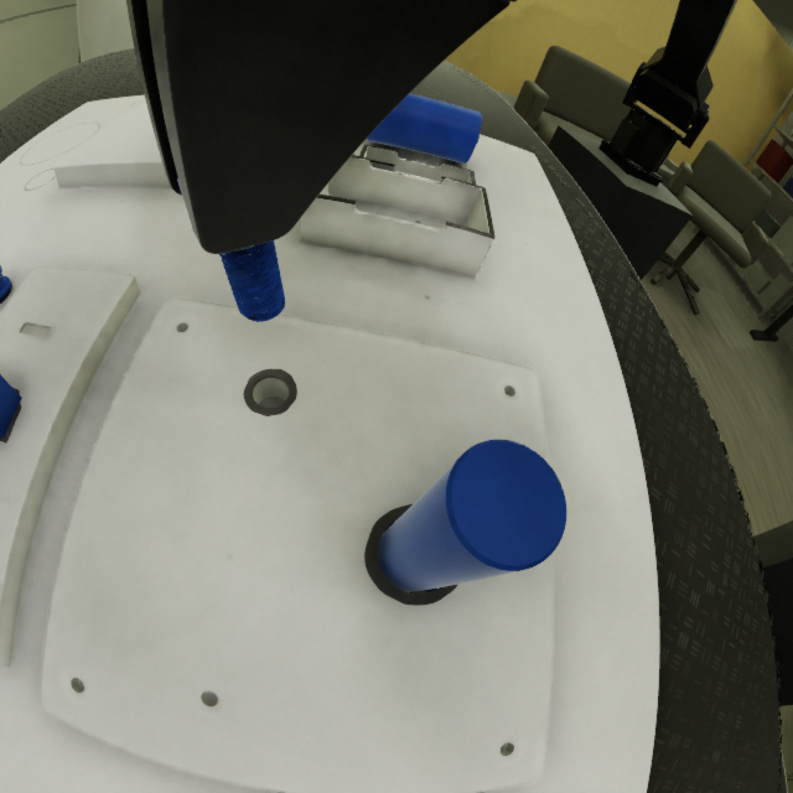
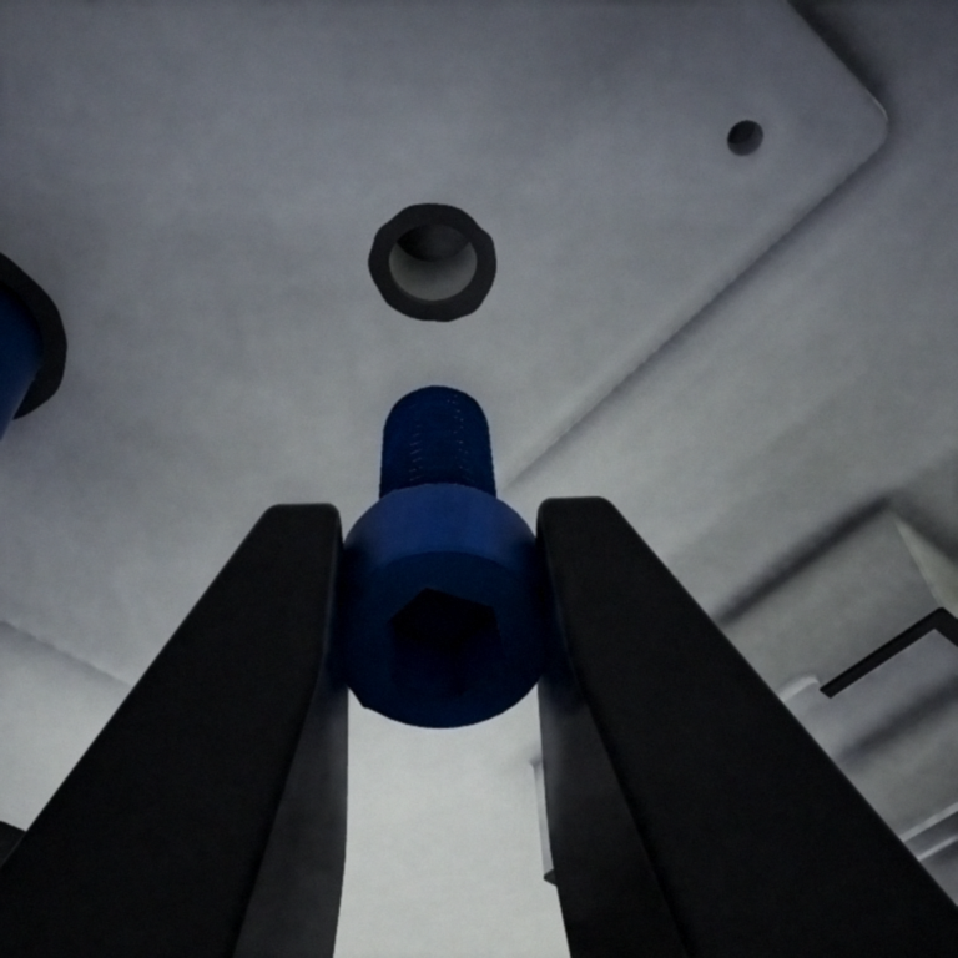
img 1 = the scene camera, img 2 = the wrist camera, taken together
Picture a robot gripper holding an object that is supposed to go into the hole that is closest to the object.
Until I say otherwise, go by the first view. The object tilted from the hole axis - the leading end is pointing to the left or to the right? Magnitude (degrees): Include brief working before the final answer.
Leading end at (261, 303)
10 mm back along its center line: (250, 262)
If it were straight, that would be at (259, 259)
The difference has a component of 8.7 px to the left
At about 6.42 px/mm, that's 8.7 / 6.42 = 1.4 mm
Its back end leans asin(1.4 / 10) = 8° that way, so its leading end points to the right
Answer: 8° right
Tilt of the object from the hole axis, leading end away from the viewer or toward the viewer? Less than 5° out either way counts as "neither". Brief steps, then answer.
Leading end at (261, 303)
10 mm back along its center line: (250, 262)
If it were straight, that would be at (259, 259)
The difference has a component of 1.8 px toward the viewer
At about 4.1 px/mm, that's 1.8 / 4.1 = 0.4 mm
Its back end leans asin(0.4 / 10) = 2° that way, so its leading end points away from the viewer
Answer: neither
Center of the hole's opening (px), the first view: (270, 391)
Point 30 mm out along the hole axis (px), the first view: (262, 301)
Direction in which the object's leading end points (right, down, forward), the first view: [-0.10, 0.44, 0.89]
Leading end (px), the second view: (436, 430)
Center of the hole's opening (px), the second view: (433, 265)
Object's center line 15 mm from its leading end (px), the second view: (439, 527)
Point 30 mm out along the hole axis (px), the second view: (435, 434)
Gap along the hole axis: 29.5 mm
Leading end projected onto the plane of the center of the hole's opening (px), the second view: (433, 264)
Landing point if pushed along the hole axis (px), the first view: (270, 391)
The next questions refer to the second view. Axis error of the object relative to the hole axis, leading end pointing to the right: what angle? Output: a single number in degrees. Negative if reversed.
0
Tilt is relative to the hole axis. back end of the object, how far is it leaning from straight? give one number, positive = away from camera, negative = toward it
-8°
